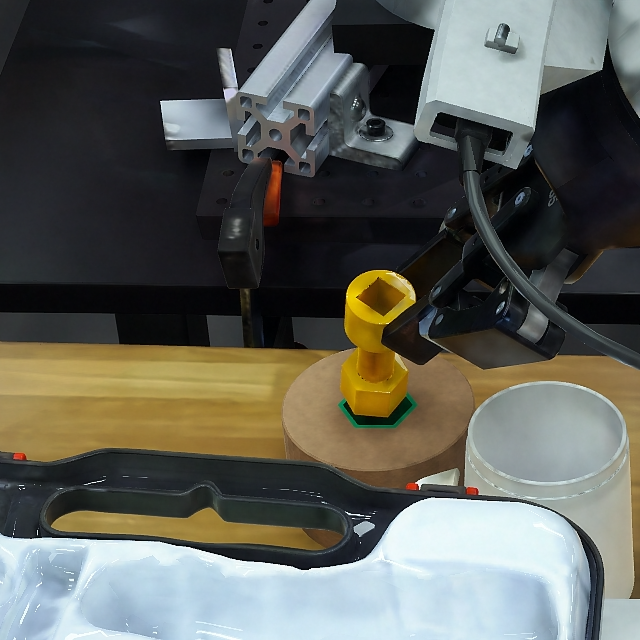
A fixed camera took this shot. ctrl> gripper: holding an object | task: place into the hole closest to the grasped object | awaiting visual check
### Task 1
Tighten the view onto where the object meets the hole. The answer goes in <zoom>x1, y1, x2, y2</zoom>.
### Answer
<zoom>180, 210, 490, 520</zoom>
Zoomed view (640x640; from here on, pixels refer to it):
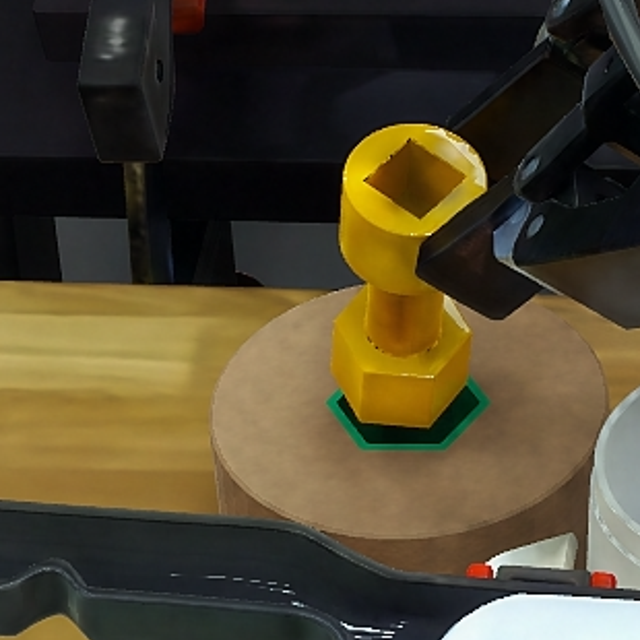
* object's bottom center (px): (398, 377)
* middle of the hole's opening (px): (408, 402)
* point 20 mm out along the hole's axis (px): (402, 328)
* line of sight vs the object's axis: 37°
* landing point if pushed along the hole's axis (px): (400, 402)
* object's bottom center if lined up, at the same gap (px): (406, 377)
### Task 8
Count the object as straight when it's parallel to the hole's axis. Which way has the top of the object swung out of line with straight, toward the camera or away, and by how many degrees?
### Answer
Toward the camera, 14°
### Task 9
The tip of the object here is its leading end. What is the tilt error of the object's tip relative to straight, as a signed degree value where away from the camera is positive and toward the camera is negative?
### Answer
+14°
